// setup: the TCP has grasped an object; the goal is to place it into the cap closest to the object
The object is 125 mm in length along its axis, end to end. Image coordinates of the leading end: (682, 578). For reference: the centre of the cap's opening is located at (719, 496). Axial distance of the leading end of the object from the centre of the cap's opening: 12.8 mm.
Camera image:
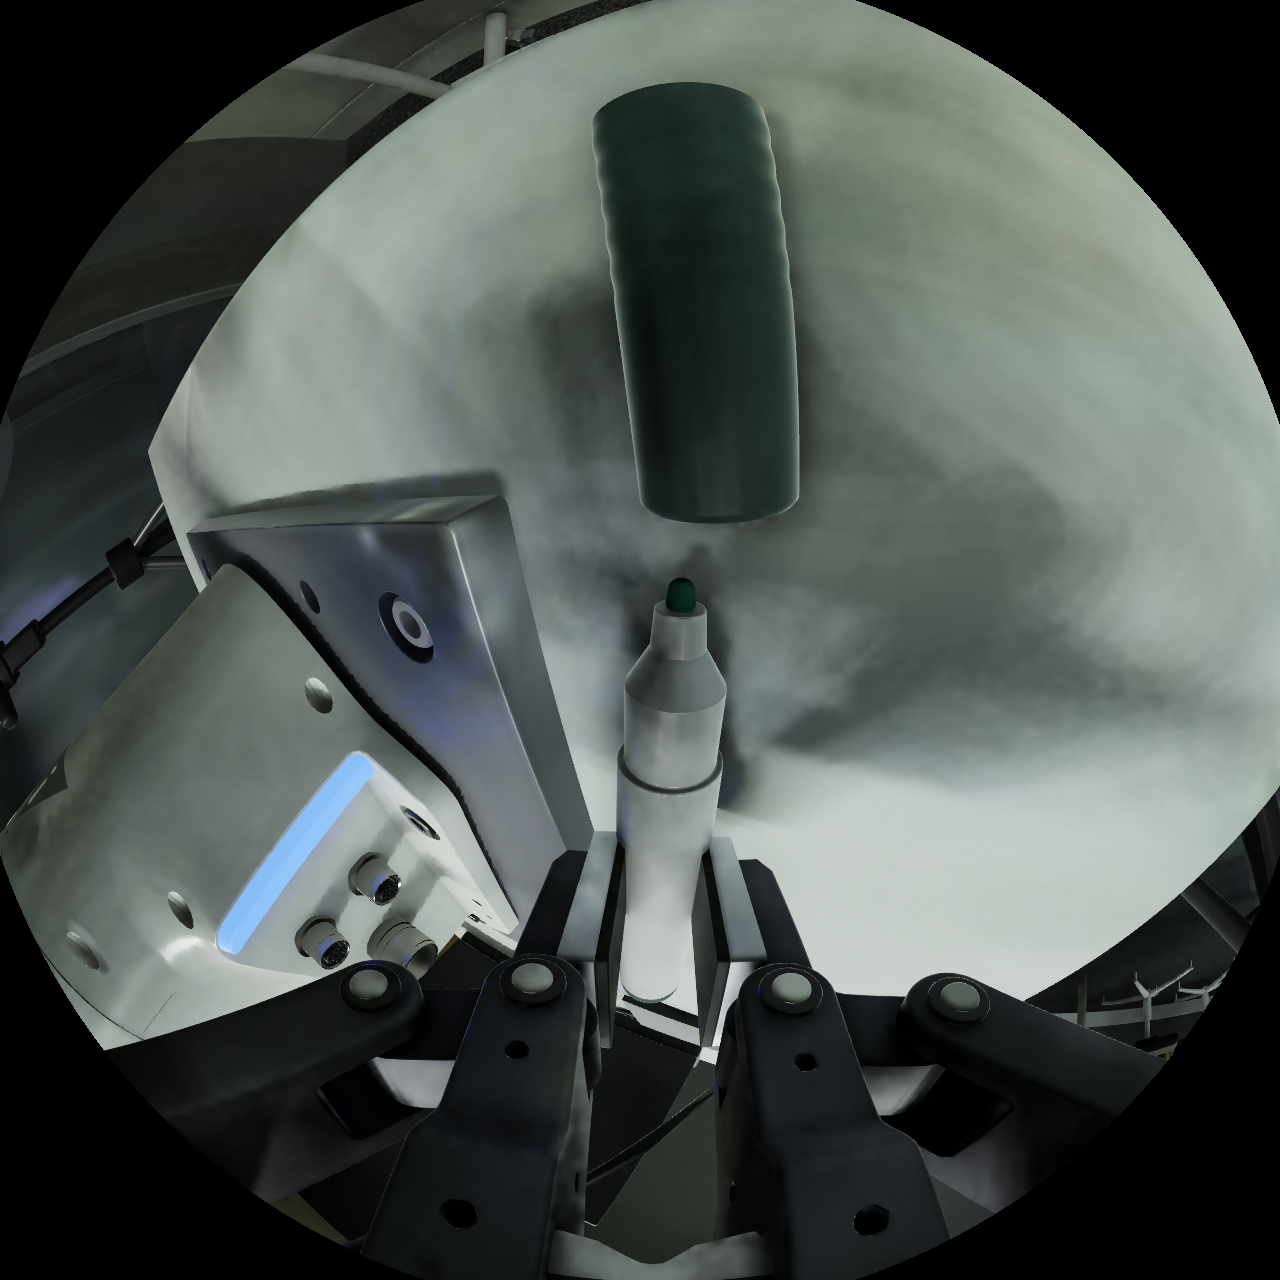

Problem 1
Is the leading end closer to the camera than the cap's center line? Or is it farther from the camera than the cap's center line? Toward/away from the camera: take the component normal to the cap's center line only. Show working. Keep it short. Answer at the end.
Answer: Leading end at (682, 578), cap at (719, 496)
Gap along the axis ≈ 12.8 mm
Pushed straight in, it lands at (674, 484)
Its miss has a component of 14.7 px farther from the camera
Scale that way ≈ 2.49 px/mm
Offset = 14.7 / 2.49 = 5.9 mm
Final answer: Farther
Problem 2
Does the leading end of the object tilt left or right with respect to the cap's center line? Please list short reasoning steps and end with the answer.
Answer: Leading end at (682, 578)
50 mm back along its center line: (663, 835)
If it were straight, that would be at (696, 804)
The difference has a component of 31.4 px left
At about 5.13 px/mm, that's 31.4 / 5.13 = 6.1 mm
Its tail end leans asin(6.1 / 50) = 7° that way, so its leading end points right
Final answer: Right
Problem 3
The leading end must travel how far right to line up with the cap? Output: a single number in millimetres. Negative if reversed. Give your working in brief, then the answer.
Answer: Leading end at (682, 578), cap at (719, 496)
Gap along the axis ≈ 12.8 mm
Pushed straight in, it lands at (674, 484)
Its miss has a component of 44.5 px left
Scale that way ≈ 8.8 px/mm
Offset = 44.5 / 8.8 = 5.1 mm
Final answer: 5.1
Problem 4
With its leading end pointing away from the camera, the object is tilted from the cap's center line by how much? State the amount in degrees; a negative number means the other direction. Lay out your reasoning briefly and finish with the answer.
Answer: Leading end at (682, 578)
50 mm back along its center line: (663, 835)
If it were straight, that would be at (696, 804)
The difference has a component of 33.7 px closer to the camera
At about 4.22 px/mm, that's 33.7 / 4.22 = 8.0 mm
Its tail end leans asin(8.0 / 50) = 9° that way, so its leading end points farther from the camera
Final answer: 9
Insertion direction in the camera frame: [-0.12, -0.82, -0.56]
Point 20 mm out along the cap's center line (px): (724, 647)
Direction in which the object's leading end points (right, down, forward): [0.02, -0.90, -0.44]
